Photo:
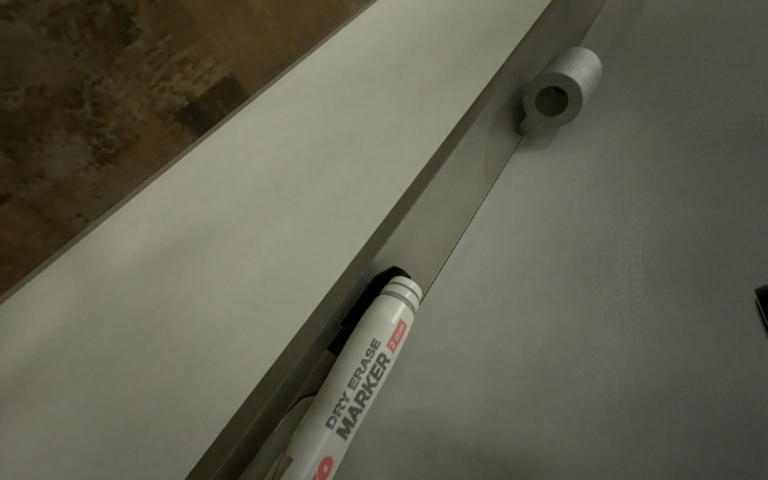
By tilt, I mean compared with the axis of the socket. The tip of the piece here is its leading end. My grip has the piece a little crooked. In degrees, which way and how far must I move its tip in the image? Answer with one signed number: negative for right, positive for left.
-9°
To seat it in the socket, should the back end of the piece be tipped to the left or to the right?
left
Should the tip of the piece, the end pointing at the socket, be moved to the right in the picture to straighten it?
Yes
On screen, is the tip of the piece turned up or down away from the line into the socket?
down
